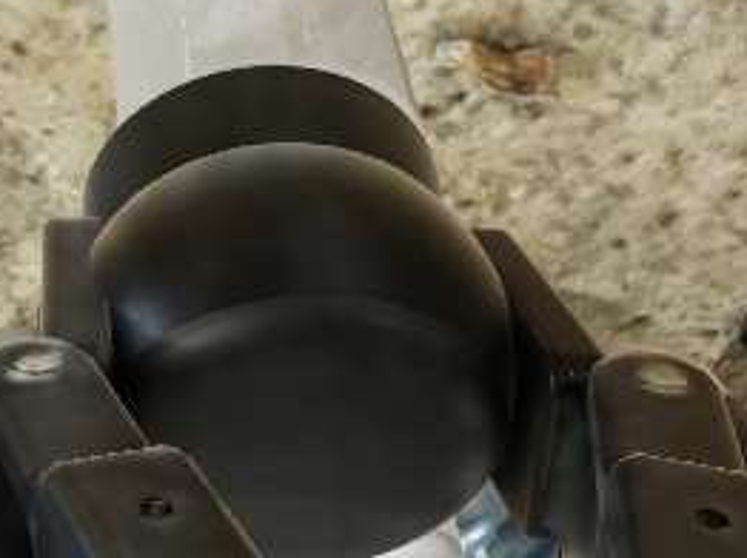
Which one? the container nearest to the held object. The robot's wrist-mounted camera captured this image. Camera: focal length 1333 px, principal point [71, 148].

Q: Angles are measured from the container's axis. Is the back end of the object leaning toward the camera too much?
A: Yes

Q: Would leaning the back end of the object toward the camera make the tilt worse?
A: Yes

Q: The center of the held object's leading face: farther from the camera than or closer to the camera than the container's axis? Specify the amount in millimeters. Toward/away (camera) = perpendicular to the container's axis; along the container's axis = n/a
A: 0 mm

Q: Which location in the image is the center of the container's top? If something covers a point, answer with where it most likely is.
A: [272, 170]

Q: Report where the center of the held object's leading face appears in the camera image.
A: [258, 207]

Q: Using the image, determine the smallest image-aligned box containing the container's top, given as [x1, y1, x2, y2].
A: [122, 60, 426, 264]

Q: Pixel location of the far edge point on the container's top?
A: [287, 262]

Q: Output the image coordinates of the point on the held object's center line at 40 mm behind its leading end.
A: [296, 442]

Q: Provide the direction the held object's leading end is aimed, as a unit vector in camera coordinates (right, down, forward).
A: [0.00, -0.62, 0.78]

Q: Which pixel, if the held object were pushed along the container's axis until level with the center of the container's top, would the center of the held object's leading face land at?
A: [252, 174]
